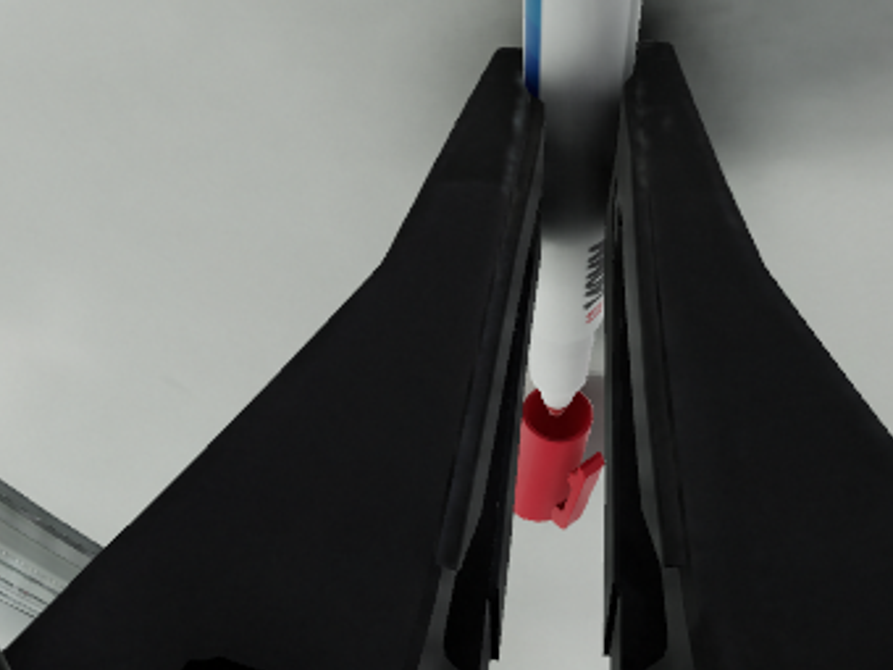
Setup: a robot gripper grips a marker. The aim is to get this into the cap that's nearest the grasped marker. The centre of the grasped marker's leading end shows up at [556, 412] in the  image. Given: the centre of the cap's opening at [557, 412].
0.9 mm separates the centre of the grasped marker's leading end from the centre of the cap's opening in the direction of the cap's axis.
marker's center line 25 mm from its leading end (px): [560, 343]
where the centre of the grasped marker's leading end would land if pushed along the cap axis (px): [555, 414]
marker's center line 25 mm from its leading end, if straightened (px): [573, 339]
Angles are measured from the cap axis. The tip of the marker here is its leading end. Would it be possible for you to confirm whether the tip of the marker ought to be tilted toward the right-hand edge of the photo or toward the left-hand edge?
It ought to be tilted toward the left-hand edge.
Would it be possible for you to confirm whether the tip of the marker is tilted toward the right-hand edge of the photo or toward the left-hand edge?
It is tilted toward the right-hand edge.
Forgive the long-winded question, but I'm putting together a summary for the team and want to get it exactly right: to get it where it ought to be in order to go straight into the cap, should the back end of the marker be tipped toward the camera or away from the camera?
Away
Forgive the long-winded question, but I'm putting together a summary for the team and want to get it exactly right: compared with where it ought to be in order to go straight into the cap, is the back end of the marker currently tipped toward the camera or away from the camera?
Toward
